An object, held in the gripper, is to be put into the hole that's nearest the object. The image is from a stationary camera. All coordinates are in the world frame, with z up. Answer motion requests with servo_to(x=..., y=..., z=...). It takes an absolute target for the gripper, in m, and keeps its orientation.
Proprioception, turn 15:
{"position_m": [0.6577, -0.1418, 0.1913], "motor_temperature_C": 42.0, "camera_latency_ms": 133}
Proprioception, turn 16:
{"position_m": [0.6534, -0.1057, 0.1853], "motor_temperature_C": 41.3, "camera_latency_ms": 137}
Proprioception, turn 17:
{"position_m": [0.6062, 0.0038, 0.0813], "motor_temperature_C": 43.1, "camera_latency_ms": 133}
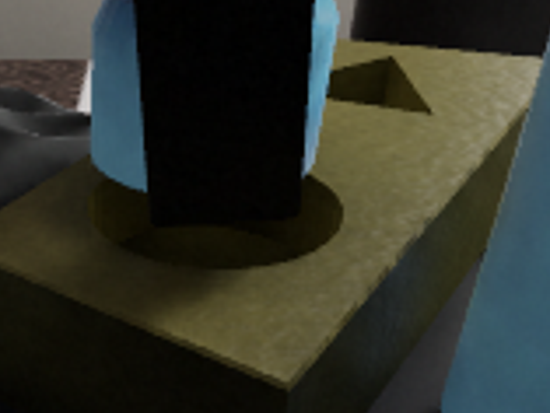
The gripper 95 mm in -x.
servo_to(x=0.5112, y=0.0038, z=0.0813)
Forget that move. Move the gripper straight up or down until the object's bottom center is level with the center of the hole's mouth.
servo_to(x=0.6062, y=0.0038, z=0.0773)
